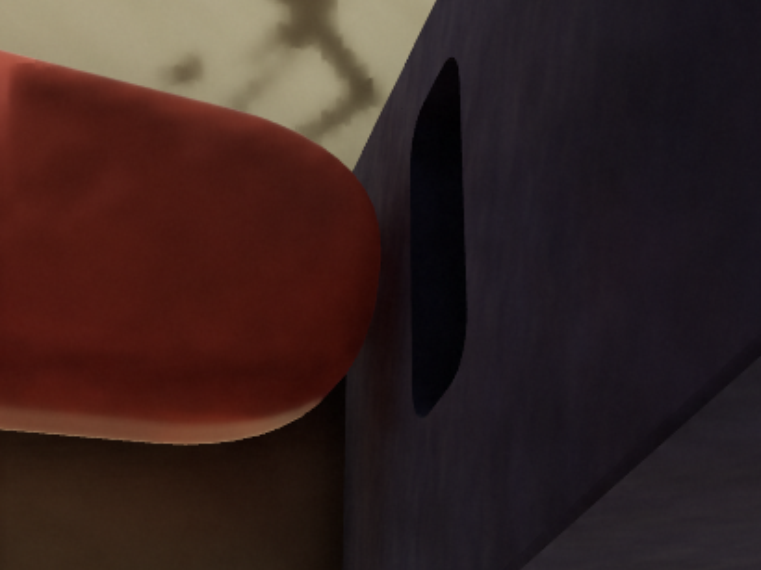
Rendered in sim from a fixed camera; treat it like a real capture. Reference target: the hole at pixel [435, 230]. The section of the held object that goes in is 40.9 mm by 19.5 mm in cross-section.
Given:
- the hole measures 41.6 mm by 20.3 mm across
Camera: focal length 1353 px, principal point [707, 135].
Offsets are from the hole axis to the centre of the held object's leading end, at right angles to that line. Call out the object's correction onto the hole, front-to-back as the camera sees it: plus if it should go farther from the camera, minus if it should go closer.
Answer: -19.7 mm

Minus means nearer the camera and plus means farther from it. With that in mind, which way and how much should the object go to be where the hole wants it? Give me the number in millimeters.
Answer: -19.7 mm

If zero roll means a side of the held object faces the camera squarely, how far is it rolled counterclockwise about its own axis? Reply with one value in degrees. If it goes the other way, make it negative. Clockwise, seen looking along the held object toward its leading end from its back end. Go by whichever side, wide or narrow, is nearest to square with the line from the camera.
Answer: 22.1

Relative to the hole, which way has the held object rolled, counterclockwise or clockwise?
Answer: clockwise

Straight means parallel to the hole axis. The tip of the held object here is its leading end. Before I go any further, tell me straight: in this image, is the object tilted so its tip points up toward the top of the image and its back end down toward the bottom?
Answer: No

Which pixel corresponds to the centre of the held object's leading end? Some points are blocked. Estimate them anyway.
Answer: [364, 299]

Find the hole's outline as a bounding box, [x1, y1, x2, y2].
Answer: [410, 57, 466, 415]

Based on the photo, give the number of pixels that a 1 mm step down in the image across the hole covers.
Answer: 8.7

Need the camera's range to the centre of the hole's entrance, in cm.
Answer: 16.0 cm

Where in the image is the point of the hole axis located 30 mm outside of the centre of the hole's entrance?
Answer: [159, 197]

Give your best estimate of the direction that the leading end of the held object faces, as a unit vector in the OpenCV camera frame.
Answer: [0.88, 0.23, 0.42]

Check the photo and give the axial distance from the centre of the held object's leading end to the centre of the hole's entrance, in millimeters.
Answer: 2.7 mm

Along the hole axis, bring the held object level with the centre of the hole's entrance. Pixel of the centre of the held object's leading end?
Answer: [385, 301]

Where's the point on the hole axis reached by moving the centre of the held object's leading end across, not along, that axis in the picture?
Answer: [413, 228]
